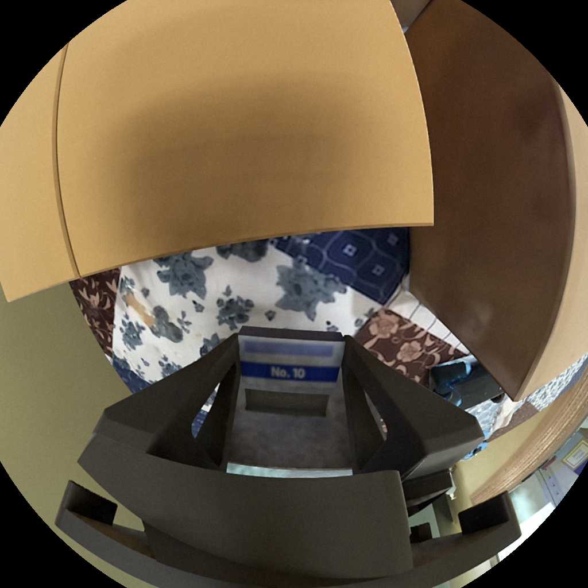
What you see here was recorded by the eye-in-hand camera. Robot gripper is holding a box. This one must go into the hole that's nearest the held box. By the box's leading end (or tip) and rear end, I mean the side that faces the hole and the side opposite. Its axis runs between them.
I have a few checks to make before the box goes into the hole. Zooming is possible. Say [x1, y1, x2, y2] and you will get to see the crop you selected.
[200, 290, 350, 440]
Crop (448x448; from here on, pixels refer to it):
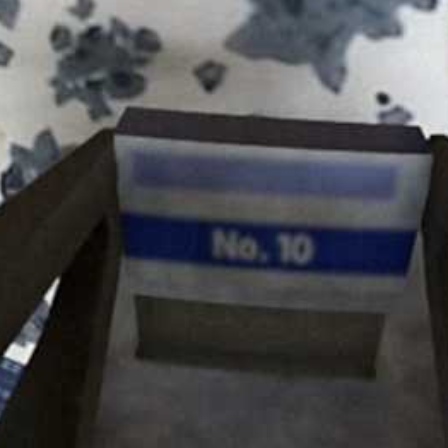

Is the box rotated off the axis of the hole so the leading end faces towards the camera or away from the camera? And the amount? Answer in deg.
towards, 10.8 degrees

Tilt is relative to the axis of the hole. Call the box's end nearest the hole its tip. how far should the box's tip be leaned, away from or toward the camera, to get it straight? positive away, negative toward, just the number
+10.8°

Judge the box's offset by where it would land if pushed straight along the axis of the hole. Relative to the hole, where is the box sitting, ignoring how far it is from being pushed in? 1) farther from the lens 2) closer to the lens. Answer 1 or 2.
2

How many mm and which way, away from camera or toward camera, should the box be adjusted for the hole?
3 mm away from the camera.

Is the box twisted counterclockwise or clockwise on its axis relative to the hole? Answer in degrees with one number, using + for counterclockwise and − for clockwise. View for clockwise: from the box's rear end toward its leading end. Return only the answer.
+1.4

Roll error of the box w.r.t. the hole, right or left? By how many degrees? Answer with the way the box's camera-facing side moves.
right, 1.4 degrees
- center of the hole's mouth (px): (257, 338)
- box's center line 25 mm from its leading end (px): (274, 145)
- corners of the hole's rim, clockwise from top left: (133, 293), (386, 312), (394, 379), (116, 358)
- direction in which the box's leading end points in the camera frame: [-0.07, 0.97, 0.24]
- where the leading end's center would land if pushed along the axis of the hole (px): (258, 348)
